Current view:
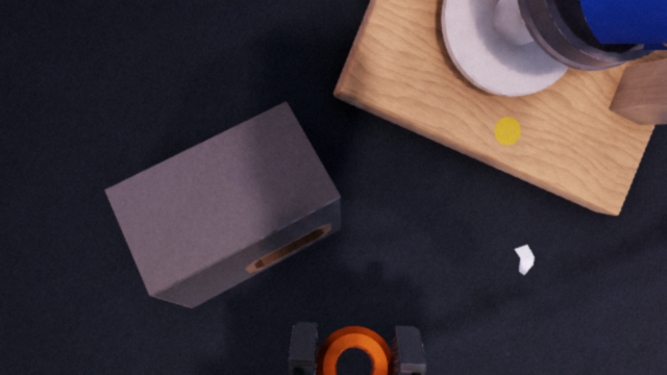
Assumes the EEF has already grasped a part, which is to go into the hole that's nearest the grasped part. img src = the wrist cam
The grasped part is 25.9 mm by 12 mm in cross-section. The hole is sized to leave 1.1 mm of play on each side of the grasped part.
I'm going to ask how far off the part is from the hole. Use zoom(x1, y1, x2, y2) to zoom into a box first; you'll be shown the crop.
zoom(200, 155, 420, 375)
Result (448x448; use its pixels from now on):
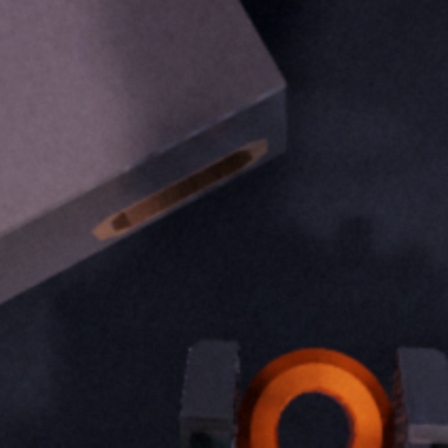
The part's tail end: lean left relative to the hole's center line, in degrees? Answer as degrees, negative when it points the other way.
0.2
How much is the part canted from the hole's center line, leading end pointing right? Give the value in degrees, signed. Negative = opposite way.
0.2
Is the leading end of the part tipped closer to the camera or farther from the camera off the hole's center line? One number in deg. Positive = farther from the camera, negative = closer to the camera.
-0.3
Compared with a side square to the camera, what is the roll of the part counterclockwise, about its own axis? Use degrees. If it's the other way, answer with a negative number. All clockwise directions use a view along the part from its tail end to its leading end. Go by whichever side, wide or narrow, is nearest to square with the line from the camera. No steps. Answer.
-2.1
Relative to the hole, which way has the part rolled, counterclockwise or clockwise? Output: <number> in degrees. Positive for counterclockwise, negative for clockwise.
-1.5
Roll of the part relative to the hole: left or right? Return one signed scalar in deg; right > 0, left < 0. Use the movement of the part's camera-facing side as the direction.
1.5
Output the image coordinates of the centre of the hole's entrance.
(182, 190)
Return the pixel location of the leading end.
(277, 359)
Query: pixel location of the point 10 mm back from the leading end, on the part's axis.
(305, 414)
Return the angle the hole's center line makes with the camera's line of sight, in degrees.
77.7 deg
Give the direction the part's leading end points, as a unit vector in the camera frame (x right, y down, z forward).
[-0.47, -0.84, 0.27]
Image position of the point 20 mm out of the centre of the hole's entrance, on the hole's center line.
(234, 290)
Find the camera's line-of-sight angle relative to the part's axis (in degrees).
88.1 deg
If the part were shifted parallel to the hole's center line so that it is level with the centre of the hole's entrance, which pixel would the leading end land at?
(186, 185)
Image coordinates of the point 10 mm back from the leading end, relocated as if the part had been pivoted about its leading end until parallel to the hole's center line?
(306, 414)
